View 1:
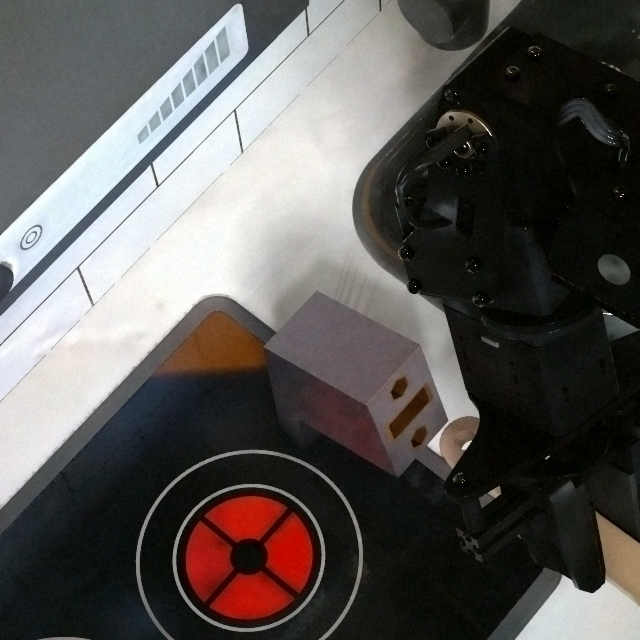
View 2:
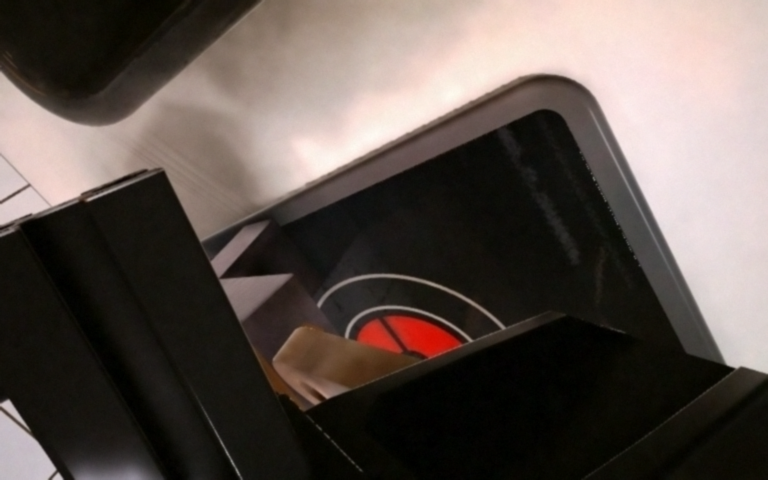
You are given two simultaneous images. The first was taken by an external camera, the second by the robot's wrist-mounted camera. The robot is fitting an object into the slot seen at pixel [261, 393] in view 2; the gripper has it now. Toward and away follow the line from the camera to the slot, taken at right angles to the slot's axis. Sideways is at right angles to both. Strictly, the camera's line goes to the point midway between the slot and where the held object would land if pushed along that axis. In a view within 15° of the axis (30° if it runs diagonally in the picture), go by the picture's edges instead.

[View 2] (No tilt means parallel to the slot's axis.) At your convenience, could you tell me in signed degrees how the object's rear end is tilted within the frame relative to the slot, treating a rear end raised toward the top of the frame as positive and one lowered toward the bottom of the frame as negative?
-3°
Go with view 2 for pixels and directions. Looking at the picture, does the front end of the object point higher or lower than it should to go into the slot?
higher
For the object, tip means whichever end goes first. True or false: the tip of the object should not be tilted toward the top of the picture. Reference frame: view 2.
True
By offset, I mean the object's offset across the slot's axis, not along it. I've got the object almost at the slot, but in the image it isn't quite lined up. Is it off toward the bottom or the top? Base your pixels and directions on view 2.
top
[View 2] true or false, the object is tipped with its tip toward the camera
true
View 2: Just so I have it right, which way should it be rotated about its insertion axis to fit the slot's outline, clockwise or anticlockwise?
Clockwise
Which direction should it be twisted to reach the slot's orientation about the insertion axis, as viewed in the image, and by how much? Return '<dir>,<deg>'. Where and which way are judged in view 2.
clockwise,8
